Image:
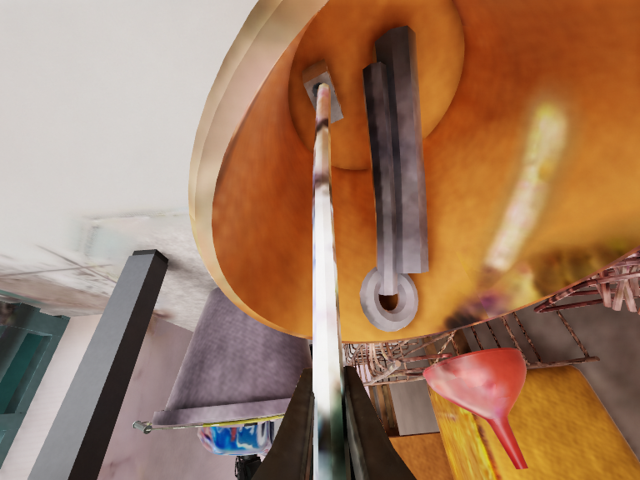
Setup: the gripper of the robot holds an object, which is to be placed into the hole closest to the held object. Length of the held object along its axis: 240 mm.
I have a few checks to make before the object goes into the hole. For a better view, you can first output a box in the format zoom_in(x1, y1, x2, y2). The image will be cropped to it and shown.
zoom_in(260, 40, 360, 140)
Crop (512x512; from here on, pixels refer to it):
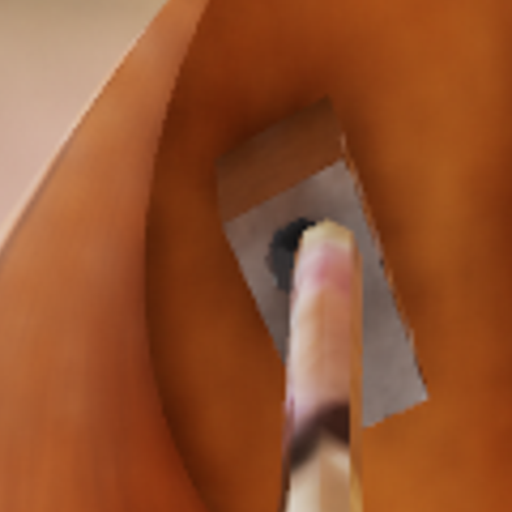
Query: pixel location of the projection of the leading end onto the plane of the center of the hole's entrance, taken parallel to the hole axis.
(327, 253)
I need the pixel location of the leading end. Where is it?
(327, 257)
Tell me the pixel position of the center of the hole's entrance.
(302, 258)
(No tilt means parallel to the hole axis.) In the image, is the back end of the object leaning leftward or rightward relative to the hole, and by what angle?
Leftward, 5°
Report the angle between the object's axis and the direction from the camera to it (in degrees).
24
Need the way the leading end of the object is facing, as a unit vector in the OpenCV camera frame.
[0.00, -0.85, 0.53]
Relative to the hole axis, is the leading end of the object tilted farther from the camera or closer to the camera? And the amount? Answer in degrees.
1° closer
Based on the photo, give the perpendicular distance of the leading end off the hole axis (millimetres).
4
